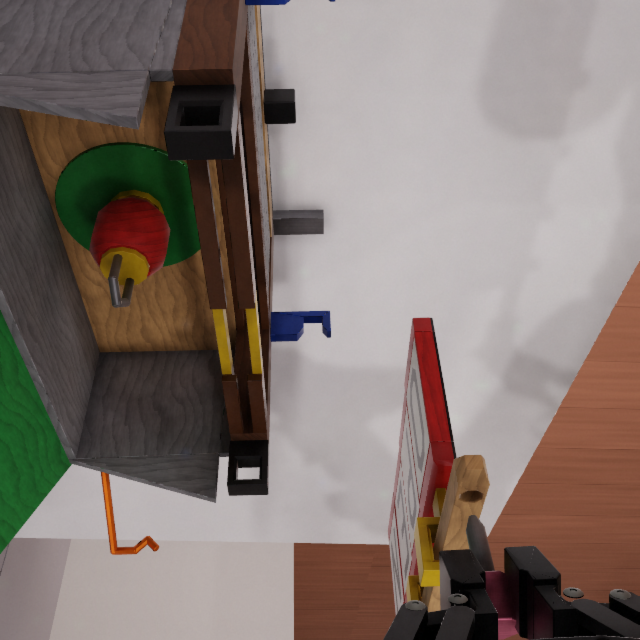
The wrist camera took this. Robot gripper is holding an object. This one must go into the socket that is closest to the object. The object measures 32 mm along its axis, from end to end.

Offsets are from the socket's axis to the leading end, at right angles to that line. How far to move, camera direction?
1.1 mm away from the camera.
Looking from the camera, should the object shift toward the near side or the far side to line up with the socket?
Far side
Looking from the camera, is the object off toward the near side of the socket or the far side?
Near side
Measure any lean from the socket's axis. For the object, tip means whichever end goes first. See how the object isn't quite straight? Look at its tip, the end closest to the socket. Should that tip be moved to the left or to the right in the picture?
Right
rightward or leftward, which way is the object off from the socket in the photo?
leftward
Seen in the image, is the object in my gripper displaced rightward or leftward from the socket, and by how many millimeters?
Leftward, 0.7 mm
